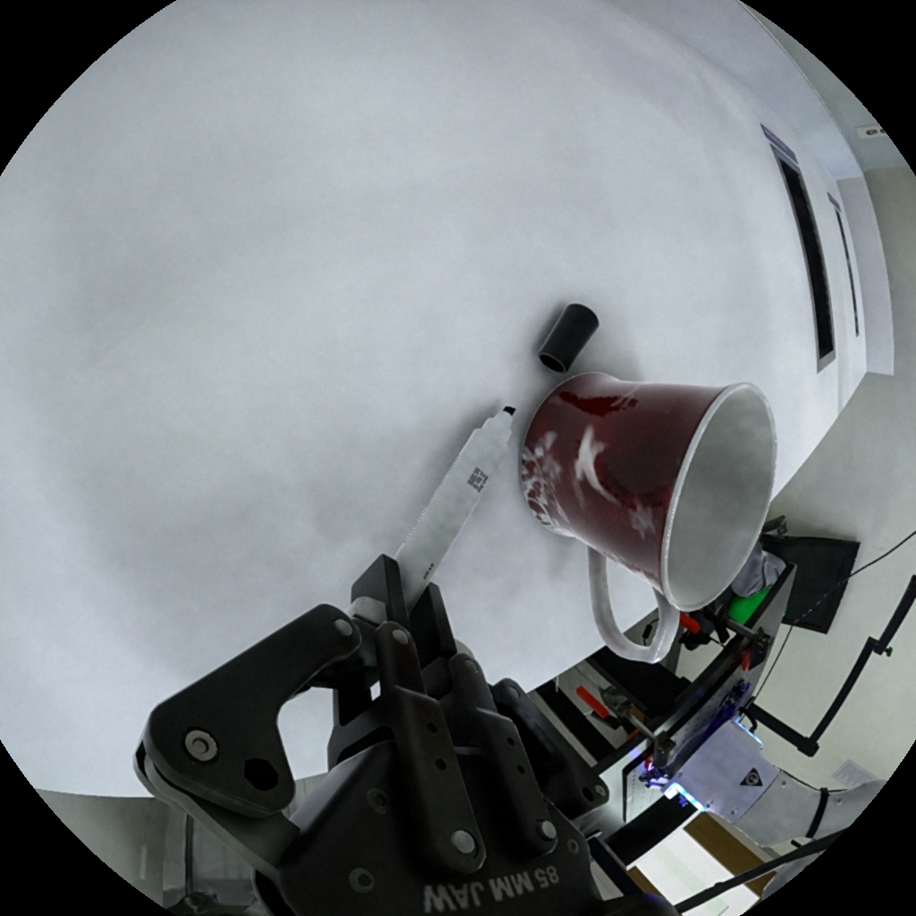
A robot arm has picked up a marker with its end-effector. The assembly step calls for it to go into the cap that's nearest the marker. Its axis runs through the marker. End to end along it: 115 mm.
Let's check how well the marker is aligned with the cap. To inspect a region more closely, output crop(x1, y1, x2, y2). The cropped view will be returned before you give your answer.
crop(400, 290, 590, 480)
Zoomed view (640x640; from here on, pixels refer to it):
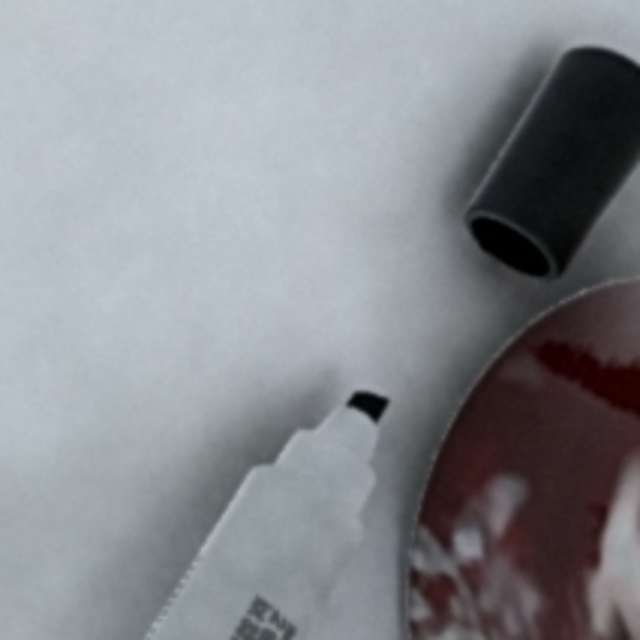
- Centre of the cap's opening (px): (510, 246)
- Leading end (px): (378, 392)
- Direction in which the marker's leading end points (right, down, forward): [0.51, -0.80, 0.31]
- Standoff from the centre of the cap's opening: 30.1 mm
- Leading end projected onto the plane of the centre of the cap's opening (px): (496, 221)
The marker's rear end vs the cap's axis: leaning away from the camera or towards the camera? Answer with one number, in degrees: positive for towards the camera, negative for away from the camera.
15.4
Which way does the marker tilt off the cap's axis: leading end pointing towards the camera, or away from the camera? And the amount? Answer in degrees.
Away, 15.4 deg
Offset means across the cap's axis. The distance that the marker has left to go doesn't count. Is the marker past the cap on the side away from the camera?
No
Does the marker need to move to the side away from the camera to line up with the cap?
Yes
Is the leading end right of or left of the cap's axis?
Left
